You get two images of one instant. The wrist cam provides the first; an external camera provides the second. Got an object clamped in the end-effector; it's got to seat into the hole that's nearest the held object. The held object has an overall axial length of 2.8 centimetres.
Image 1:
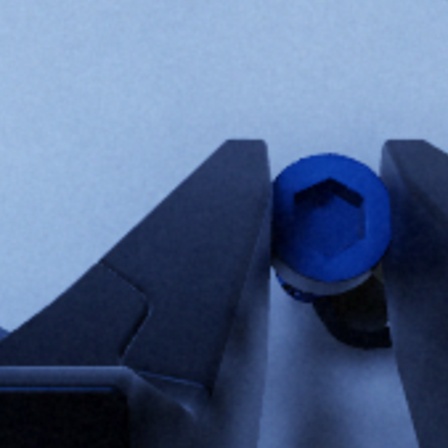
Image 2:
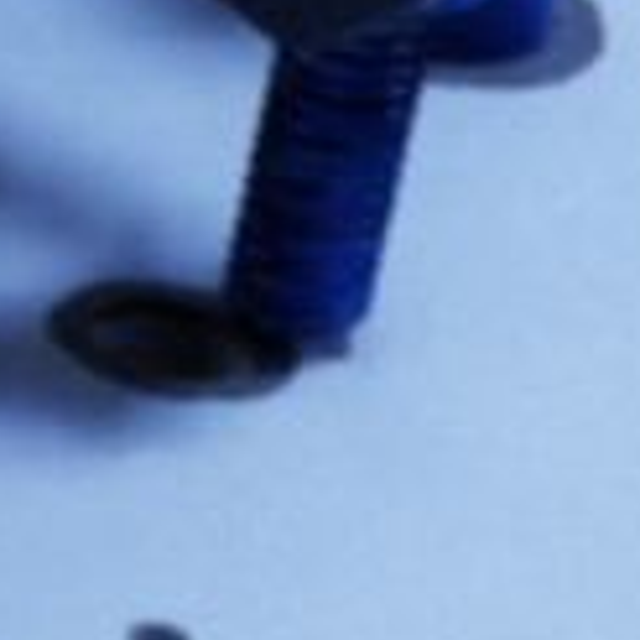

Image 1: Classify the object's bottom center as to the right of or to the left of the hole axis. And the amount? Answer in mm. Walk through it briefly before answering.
Bottom at (308, 268), hole at (366, 293)
Gap along the axis ≈ 1.1 mm
Pushed straight in, it lands at (307, 269)
Its miss has a component of 58.6 px to the left
Scale that way ≈ 8.41 px/mm
Offset = 58.6 / 8.41 = 7.0 mm
Answer: Left, 7.0 mm
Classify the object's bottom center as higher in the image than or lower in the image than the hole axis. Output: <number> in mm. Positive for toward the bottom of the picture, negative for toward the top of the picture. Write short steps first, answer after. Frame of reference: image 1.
Bottom at (308, 268), hole at (366, 293)
Gap along the axis ≈ 1.1 mm
Pushed straight in, it lands at (307, 269)
Its miss has a component of 23.8 px toward the top of the picture
Scale that way ≈ 8.42 px/mm
Offset = 23.8 / 8.42 = 2.8 mm
Answer: -2.8
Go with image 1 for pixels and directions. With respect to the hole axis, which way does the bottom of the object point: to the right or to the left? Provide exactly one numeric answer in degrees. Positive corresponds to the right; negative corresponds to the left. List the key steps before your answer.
Bottom at (308, 268)
20 mm back along its center line: (322, 233)
If it were straight, that would be at (324, 234)
The difference has a component of 1.8 px to the left
At about 9.87 px/mm, that's 1.8 / 9.87 = 0.2 mm
Its upper end leans asin(0.2 / 20) = 1° that way, so its bottom points to the right
Answer: 1
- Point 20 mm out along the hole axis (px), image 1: (392, 264)
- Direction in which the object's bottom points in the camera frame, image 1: [-0.01, 0.34, 0.94]
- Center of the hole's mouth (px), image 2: (174, 339)
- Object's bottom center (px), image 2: (294, 303)
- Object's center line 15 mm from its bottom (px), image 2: (351, 51)
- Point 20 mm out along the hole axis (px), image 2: (246, 1)
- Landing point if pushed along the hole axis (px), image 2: (290, 321)
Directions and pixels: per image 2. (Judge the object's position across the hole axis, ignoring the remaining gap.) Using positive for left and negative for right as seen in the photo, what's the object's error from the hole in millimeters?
-5.8 mm
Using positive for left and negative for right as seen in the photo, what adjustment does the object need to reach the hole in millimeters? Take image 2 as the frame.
+5.8 mm
